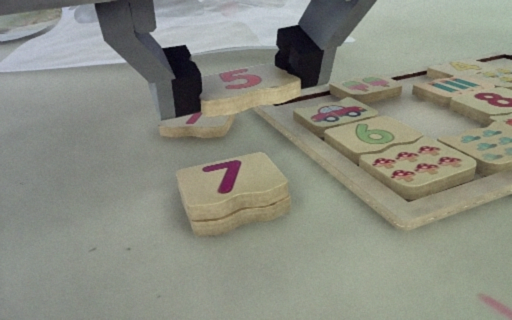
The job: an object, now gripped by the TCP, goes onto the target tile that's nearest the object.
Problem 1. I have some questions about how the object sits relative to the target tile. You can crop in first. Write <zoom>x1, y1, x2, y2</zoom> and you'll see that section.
<zoom>160, 0, 430, 270</zoom>
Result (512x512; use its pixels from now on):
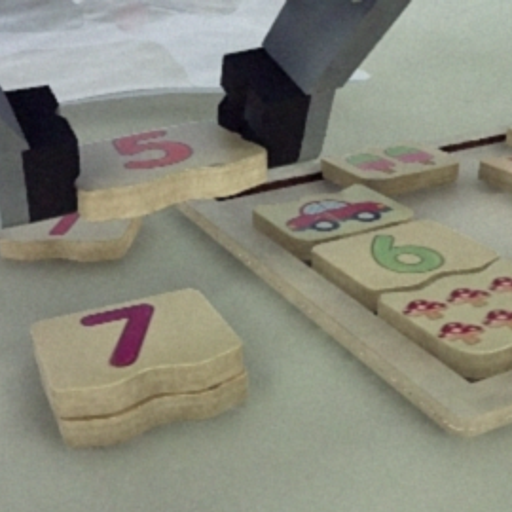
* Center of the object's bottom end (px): [158, 182]
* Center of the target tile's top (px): [133, 335]
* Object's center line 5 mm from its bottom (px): [156, 157]
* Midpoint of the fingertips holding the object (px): [154, 179]
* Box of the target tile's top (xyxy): [30, 288, 239, 389]
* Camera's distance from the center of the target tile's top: 14.3 cm
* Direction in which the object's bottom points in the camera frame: [0.08, 0.87, 0.49]
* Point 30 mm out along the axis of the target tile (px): [116, 183]
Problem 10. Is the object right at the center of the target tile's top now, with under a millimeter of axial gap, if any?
No
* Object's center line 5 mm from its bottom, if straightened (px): [156, 156]
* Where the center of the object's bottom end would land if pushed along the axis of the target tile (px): [168, 295]
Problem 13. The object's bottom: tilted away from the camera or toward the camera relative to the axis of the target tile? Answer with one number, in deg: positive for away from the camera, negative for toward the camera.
1
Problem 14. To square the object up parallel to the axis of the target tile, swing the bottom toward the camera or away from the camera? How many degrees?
Toward, 1°
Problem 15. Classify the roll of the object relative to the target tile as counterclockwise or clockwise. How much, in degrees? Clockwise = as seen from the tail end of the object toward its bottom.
Counterclockwise, 3°
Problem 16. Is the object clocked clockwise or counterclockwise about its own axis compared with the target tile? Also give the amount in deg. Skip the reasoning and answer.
Counterclockwise, 3°
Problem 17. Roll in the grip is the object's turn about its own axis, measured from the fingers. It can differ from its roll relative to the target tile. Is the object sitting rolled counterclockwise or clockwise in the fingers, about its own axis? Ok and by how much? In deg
0°
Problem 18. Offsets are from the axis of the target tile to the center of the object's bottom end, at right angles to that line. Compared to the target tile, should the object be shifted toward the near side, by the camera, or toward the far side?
Toward the near side, 14.9 mm.
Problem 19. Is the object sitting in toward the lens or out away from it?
out
